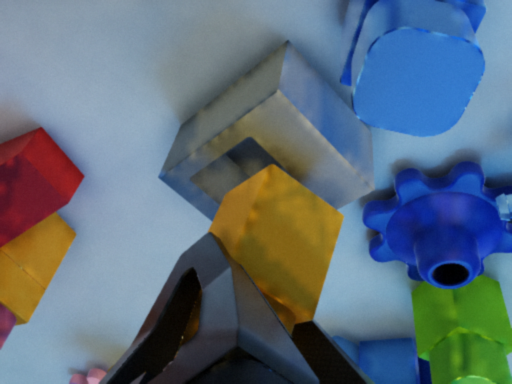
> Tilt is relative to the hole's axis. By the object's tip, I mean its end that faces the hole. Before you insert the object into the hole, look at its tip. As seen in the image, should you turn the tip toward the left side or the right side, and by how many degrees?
The left side, 10 degrees
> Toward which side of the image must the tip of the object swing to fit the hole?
Left
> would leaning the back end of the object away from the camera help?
no
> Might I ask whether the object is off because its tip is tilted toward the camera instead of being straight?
Yes
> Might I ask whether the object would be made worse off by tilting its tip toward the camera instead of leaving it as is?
Yes
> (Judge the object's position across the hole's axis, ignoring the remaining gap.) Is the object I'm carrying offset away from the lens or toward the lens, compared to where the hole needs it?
It's offset toward the lens.
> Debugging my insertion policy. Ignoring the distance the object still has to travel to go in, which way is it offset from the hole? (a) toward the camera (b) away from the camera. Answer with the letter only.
a
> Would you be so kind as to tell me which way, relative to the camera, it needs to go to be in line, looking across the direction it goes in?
Away from the camera
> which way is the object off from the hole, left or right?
right
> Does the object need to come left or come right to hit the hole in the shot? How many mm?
Left, 13 mm
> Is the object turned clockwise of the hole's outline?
No.
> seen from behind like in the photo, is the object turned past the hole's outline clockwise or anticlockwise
anticlockwise
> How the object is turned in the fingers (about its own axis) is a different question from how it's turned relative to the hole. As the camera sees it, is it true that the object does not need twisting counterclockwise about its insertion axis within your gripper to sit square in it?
Yes
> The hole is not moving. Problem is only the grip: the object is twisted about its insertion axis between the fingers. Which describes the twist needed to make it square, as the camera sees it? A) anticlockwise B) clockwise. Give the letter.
B
